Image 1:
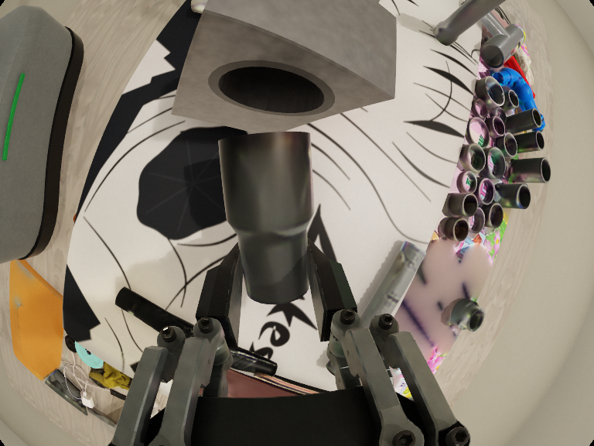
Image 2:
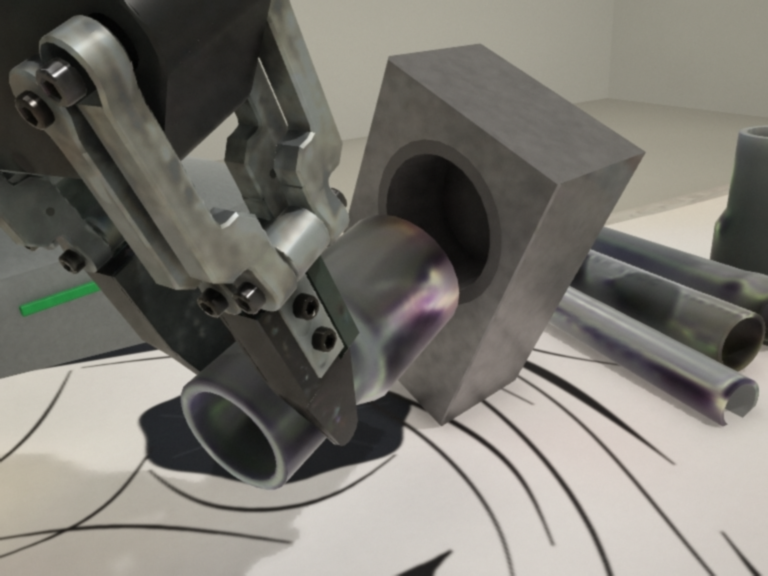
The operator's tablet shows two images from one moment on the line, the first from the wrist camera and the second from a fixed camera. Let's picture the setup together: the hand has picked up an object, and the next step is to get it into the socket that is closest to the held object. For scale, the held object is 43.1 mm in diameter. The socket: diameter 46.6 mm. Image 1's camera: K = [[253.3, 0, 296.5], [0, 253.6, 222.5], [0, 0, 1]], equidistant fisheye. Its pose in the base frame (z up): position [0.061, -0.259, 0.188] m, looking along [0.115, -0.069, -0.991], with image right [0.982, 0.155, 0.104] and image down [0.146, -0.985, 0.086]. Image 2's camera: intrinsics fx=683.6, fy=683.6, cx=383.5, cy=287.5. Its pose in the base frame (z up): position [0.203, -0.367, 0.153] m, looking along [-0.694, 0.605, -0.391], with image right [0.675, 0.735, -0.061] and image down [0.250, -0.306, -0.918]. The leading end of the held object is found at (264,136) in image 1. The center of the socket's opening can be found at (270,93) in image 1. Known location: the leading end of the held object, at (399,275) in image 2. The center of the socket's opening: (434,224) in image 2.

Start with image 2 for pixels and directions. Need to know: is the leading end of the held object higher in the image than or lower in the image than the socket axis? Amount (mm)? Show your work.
Leading end at (399,275), socket at (434,224)
Gap along the axis ≈ 17.1 mm
Pushed straight in, it lands at (435,260)
Its miss has a component of 33.7 px toward the bottom of the picture
Scale that way ≈ 3.01 px/mm
Offset = 33.7 / 3.01 = 11.2 mm
Answer: Lower, 11.2 mm
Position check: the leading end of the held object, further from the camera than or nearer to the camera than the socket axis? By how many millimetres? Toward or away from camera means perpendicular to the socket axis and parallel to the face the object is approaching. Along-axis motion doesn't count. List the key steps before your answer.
Image 2: leading end at (399,275), socket at (434,224)
Image 1: leading end at (264,136), socket at (270,93)
Let g be the gap along the axis, d the offset away from image 2's camera, and s the offset downward in image 2
s ≈ 11.2 mm
In image 2 it looks 16.1 mm out along the axis: 0.73 g + 0.68 d - 0.02 s = 16.1
In image 1 it looks 0.9 mm across the axis (right is positive): -0.86 d + 0.52 s = 0.9
Solving: g = 17.0 mm, d = 5.7 mm
Answer: Further, 5.7 mm
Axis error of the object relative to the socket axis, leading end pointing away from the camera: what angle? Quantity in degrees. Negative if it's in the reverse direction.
8
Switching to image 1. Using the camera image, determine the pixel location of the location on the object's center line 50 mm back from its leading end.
(272,238)
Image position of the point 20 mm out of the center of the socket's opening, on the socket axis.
(262,136)
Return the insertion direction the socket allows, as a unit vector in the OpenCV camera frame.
[0.15, -0.99, -0.07]
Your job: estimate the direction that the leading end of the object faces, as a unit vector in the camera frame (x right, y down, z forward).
[-0.06, -0.96, -0.27]
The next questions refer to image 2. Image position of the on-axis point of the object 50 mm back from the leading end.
(303,367)
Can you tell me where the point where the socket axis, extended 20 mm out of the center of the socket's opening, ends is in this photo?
(390,240)
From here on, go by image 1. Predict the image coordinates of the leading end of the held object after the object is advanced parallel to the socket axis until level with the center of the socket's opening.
(270,103)
